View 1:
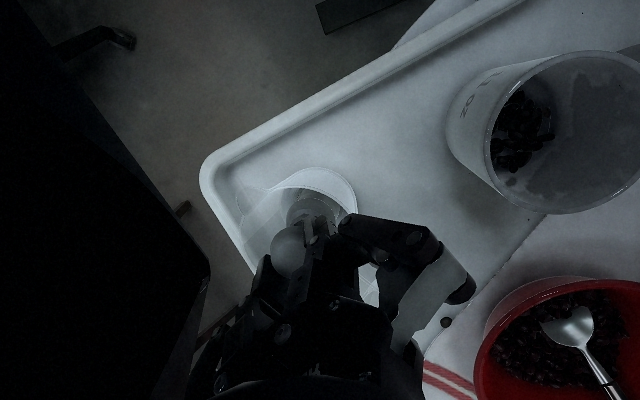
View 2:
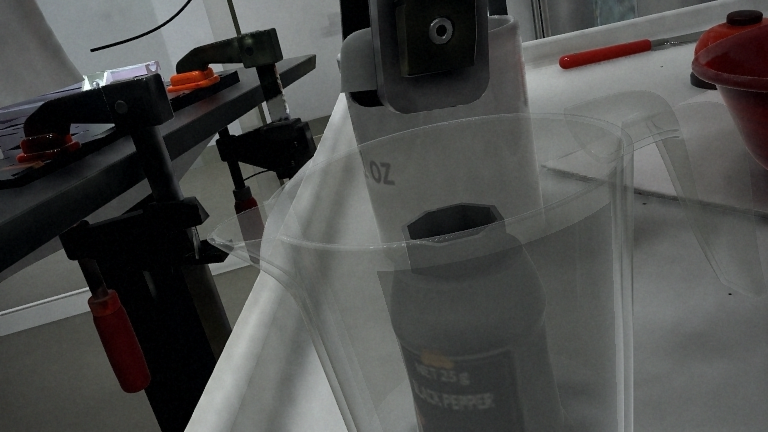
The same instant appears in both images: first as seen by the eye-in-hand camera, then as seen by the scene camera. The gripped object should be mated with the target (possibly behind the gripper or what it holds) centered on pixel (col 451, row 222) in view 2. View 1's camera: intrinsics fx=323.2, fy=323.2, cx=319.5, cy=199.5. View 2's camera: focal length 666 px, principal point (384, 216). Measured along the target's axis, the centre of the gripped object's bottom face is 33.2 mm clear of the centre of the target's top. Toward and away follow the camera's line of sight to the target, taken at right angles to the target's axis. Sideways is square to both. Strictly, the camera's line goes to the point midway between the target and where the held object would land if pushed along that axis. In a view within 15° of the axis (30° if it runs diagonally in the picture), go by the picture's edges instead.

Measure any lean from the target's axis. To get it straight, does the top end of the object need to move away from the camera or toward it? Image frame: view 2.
Toward

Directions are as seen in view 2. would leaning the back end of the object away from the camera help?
no

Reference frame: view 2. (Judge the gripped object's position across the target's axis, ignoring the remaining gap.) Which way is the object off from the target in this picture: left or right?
left

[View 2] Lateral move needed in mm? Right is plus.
3.4 mm

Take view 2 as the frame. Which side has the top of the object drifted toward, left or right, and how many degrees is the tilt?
Right, 6.0°

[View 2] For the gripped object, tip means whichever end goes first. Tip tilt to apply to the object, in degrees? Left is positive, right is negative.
-6.0°

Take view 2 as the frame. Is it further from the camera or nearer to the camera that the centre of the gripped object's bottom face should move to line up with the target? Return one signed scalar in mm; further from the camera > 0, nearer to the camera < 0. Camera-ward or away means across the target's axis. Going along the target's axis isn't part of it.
-2.8

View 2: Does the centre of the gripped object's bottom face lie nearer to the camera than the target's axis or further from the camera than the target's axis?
Further
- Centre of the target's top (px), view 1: (305, 234)
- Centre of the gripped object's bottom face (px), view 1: (296, 249)
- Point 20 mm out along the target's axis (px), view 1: (299, 246)
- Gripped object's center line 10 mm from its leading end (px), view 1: (295, 258)
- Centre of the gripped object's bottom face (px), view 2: (409, 85)
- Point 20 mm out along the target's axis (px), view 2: (435, 142)
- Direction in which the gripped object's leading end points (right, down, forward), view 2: [0.10, 0.98, 0.19]
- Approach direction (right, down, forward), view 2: [0.21, 0.91, 0.35]
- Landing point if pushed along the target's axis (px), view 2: (436, 221)
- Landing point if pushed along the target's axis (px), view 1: (306, 228)
